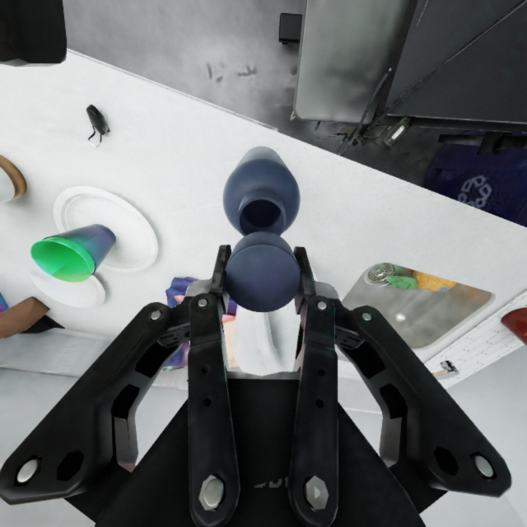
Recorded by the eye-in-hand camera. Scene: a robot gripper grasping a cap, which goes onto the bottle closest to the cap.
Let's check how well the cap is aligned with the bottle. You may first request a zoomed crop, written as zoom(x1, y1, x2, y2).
zoom(180, 150, 360, 330)
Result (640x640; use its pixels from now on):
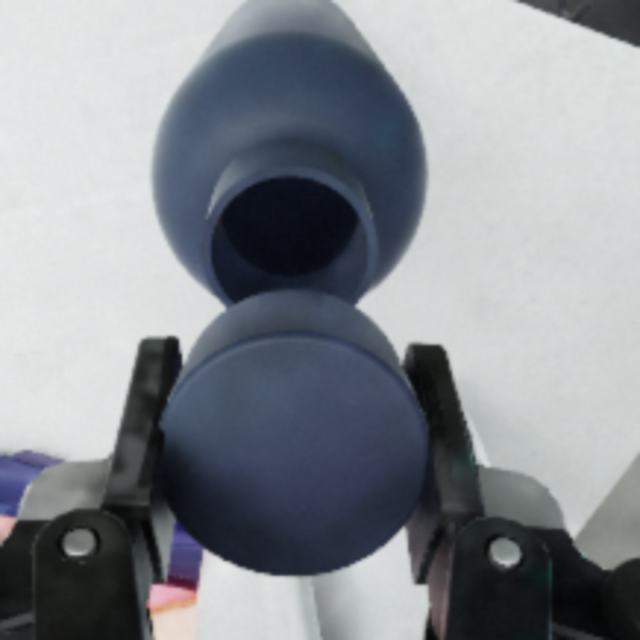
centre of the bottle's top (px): (289, 255)
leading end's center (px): (292, 397)
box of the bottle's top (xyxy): [200, 164, 379, 334]
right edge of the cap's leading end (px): (404, 397)
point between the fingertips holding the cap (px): (293, 370)
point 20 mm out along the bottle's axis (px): (289, 298)
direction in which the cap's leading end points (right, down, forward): [-0.01, -0.38, 0.92]
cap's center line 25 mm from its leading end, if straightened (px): (293, 484)
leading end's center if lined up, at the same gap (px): (289, 311)
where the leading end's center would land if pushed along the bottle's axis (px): (292, 333)
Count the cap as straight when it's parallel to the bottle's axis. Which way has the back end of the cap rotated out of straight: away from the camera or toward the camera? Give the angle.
Toward the camera, 12°
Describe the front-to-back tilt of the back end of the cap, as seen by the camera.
Leaning toward the camera
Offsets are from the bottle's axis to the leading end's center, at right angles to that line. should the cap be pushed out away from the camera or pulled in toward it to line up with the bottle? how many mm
pulled in toward the camera, 18.2 mm
